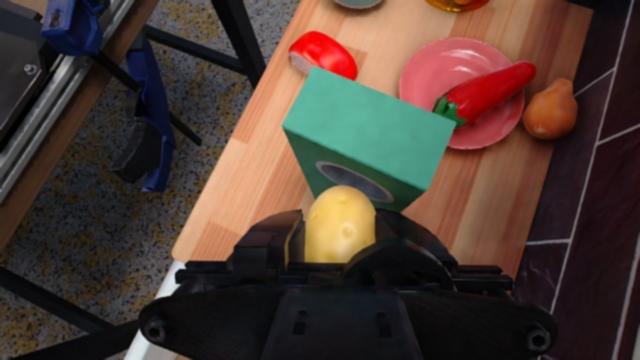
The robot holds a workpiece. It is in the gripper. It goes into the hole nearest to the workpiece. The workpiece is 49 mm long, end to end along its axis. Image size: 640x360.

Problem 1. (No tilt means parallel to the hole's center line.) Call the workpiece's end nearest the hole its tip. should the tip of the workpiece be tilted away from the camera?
no
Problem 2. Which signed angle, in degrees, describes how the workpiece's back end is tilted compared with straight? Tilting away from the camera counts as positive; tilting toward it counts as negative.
-2.4°
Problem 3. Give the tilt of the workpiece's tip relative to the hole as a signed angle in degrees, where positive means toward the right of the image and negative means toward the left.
-21.7°
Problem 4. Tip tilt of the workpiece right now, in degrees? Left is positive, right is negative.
+21.7°
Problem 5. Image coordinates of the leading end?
(344, 186)
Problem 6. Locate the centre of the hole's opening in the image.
(353, 182)
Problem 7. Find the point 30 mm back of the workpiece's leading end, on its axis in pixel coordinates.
(339, 256)
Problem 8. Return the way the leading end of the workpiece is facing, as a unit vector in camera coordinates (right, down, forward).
[0.08, -0.97, 0.24]
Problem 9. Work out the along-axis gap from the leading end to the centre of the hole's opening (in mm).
3.0 mm
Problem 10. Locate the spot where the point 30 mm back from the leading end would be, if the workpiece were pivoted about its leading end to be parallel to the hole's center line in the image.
(313, 248)
